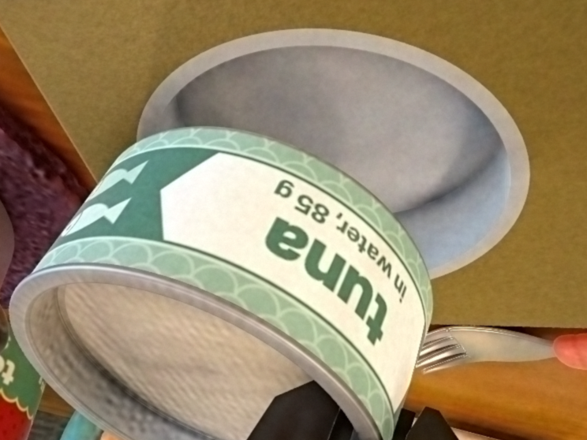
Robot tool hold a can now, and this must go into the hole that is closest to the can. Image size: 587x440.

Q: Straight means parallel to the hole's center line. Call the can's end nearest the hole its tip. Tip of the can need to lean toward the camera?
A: Yes
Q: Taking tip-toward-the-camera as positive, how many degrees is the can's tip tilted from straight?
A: -3 degrees
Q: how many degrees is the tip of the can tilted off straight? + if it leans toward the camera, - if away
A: -3°
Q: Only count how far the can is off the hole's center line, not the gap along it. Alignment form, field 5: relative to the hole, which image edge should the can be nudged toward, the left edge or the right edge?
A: Right edge
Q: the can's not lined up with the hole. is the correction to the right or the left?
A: to the right
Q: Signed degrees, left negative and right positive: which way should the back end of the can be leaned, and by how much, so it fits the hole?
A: +13°
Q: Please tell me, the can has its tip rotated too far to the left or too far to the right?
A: Too far to the right.
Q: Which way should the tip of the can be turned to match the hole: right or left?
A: Left
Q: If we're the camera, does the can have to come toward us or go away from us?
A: toward us
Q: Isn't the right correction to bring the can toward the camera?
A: Yes
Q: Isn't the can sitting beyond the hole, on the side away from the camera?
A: Yes
